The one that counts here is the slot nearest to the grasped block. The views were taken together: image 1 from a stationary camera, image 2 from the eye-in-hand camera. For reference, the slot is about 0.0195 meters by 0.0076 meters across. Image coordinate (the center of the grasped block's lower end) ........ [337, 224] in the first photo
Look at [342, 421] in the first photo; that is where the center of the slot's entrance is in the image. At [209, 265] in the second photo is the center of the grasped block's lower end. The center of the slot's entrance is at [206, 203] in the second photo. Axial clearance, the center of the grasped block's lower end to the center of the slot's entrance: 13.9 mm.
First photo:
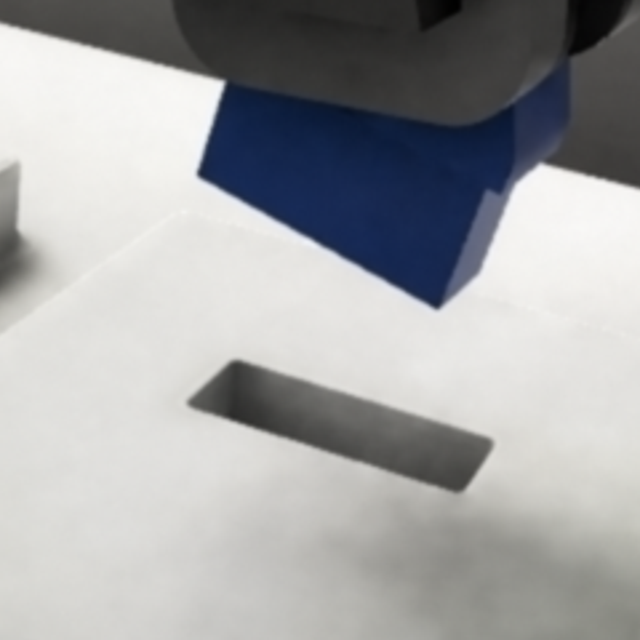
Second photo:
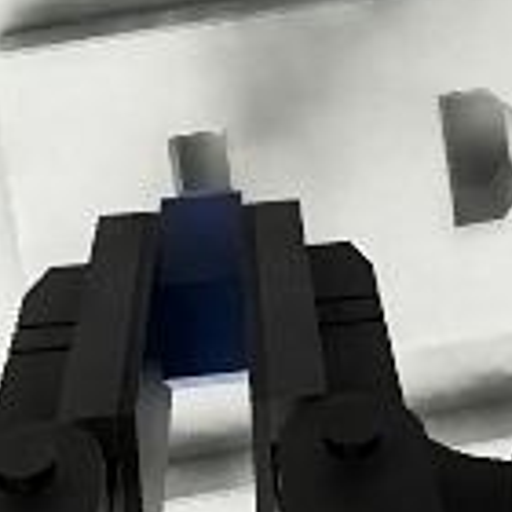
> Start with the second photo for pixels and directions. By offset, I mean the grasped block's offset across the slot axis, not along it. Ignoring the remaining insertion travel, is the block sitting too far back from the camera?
Yes.
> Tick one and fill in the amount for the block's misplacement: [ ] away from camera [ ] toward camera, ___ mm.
Away from camera, 2 mm
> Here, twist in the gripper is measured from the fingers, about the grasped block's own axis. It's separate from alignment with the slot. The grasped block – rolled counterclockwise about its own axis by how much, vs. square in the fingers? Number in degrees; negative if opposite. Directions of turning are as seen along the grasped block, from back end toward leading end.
+1
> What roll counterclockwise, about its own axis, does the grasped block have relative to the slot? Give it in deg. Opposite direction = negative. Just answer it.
-4
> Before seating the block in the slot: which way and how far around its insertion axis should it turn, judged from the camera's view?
counterclockwise 4°
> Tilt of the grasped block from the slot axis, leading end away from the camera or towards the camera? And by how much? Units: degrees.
Away, 12 deg
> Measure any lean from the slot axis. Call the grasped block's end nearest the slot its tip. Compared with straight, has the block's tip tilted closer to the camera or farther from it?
Farther from the camera.
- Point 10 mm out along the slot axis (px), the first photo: [360, 286]
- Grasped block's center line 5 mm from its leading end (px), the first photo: [361, 158]
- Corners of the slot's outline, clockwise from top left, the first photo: [184, 404], [234, 357], [498, 439], [461, 493]
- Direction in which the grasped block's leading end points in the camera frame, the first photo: [-0.31, 0.86, 0.41]
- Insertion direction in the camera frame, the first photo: [-0.13, 0.93, 0.34]
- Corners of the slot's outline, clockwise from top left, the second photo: [166, 138], [224, 128], [245, 268], [188, 278]
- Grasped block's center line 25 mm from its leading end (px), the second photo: [203, 325]
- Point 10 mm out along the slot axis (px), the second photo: [204, 236]
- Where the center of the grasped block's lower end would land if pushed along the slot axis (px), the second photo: [211, 217]
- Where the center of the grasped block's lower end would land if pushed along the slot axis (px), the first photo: [312, 415]
